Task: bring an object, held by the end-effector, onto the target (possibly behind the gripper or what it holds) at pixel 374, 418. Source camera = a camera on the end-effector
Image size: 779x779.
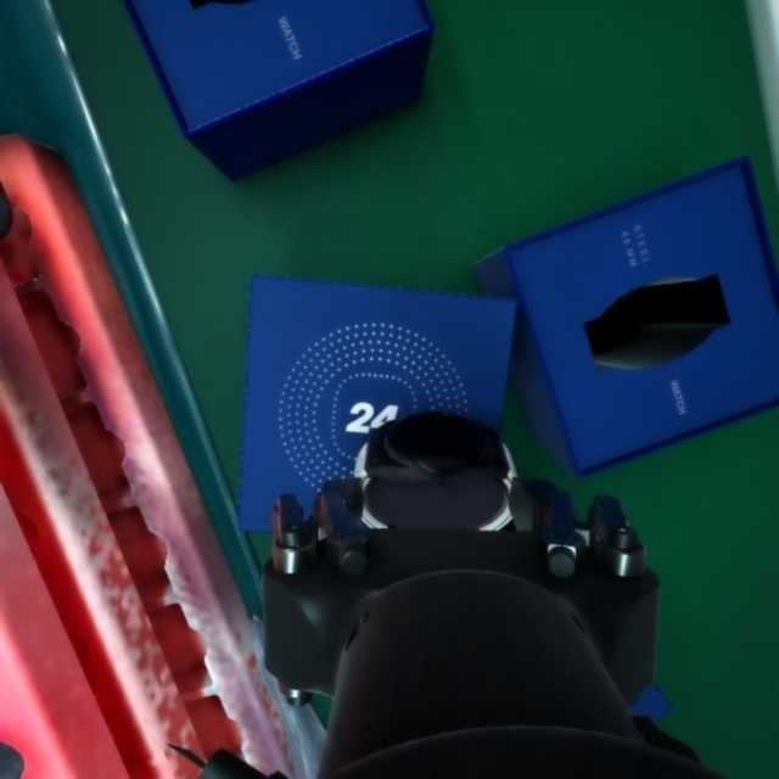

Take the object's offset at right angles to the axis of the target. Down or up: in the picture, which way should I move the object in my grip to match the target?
down
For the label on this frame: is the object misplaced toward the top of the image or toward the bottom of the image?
Top
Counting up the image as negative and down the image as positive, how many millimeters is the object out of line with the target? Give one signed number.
-3.0 mm
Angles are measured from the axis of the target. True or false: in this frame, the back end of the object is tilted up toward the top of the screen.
False
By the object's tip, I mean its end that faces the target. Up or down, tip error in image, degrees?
Up 20.5°
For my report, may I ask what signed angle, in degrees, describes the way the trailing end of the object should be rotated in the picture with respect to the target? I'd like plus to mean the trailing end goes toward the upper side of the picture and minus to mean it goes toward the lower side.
+20.5°
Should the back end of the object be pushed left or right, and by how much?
Right, 3.6°
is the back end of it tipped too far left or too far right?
left
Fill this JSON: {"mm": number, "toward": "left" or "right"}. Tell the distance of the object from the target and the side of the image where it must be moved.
{"mm": 27.7, "toward": "left"}
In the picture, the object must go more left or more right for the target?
More left
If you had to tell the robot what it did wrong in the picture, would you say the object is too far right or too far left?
I'd say it's too far right.
